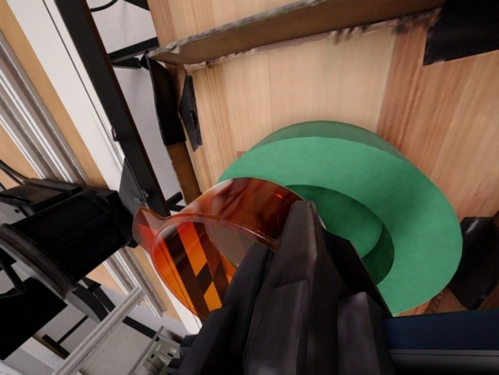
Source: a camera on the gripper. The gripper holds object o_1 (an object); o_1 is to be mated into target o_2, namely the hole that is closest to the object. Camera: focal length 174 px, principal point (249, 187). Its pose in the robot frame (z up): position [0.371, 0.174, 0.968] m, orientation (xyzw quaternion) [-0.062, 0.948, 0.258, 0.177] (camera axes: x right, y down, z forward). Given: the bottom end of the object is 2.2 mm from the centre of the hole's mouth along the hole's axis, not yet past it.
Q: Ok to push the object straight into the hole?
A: Not yet. Shift the object 27 mm right. Then guide it straight in.
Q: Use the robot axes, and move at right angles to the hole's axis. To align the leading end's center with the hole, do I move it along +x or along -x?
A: -x
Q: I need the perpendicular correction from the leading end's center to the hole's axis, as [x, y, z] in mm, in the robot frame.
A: [-27.1, 2.2, 0.0]
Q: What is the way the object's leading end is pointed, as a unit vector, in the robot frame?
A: [0.01, 0.00, -1.00]
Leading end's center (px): (258, 234)
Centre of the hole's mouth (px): (303, 248)
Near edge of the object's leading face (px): (269, 179)
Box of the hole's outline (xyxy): [238, 184, 394, 296]
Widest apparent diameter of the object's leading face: 133 px
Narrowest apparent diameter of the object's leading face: 92 px
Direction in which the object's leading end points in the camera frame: [0.36, -0.47, 0.81]
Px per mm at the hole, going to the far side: 1.2
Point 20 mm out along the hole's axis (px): (298, 279)
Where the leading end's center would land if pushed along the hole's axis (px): (259, 232)
